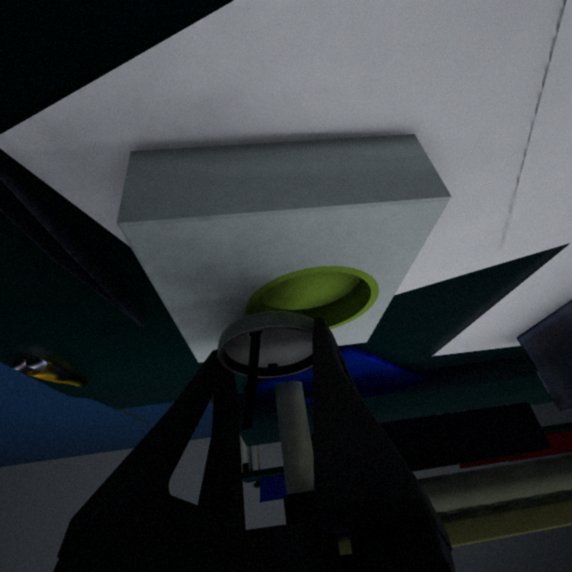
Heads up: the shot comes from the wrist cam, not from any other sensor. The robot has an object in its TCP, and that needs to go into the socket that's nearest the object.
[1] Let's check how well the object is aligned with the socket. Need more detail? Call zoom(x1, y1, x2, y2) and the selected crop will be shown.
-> zoom(120, 170, 450, 500)
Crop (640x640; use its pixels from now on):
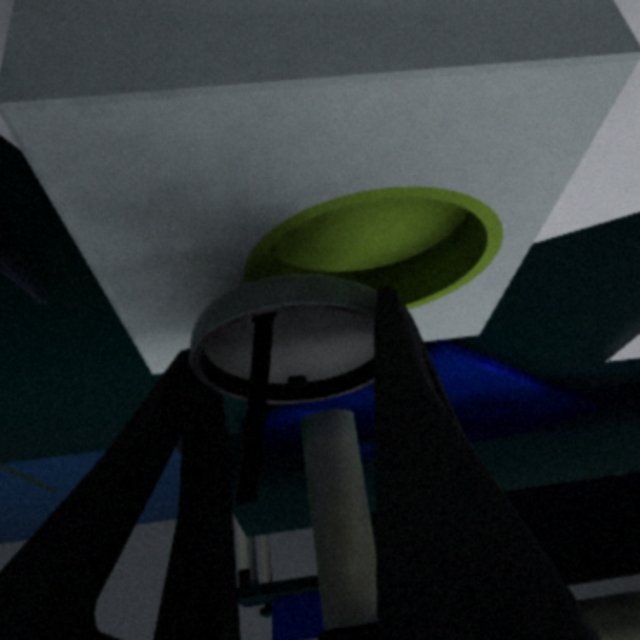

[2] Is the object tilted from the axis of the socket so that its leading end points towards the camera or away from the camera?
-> Away

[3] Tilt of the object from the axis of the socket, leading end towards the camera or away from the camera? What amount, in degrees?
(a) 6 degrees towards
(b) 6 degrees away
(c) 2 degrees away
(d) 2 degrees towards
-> b

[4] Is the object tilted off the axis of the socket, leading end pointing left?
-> No

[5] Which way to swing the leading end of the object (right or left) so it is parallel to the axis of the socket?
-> Left

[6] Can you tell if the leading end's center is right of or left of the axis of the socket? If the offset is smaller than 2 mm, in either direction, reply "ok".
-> Left

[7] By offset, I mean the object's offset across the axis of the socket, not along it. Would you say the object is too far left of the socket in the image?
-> Yes

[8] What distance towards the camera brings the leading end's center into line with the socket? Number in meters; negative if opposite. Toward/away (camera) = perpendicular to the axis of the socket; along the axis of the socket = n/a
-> 0.005

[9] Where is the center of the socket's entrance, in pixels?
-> (373, 264)

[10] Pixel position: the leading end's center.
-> (295, 325)

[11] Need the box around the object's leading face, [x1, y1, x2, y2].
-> [196, 268, 392, 369]

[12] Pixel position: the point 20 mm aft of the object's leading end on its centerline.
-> (301, 406)

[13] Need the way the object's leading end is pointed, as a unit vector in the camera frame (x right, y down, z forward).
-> [-0.09, -0.77, 0.63]

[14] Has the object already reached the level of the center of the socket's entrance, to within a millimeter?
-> No

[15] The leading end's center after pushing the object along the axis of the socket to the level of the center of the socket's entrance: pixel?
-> (291, 288)

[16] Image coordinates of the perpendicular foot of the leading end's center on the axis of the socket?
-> (381, 302)

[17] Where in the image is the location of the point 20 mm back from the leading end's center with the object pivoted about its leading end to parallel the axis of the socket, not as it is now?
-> (305, 409)
